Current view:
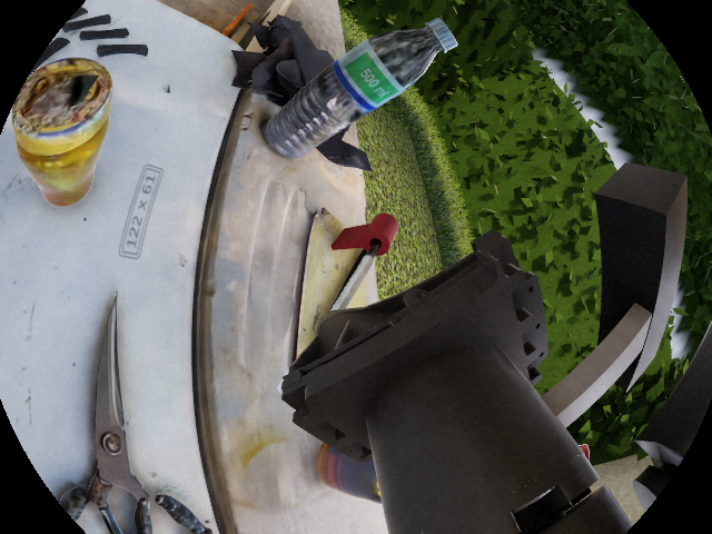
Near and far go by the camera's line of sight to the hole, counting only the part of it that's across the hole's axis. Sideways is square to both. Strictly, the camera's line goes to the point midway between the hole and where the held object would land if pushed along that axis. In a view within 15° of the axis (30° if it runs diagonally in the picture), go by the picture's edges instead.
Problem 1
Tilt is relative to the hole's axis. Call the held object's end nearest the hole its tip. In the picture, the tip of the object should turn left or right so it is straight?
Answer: left
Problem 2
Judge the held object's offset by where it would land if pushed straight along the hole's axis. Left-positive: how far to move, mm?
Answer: 1.8 mm
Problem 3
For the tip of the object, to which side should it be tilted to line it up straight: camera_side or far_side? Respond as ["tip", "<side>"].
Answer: ["tip", "far_side"]
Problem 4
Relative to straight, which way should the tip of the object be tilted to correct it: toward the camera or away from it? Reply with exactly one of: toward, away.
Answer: away
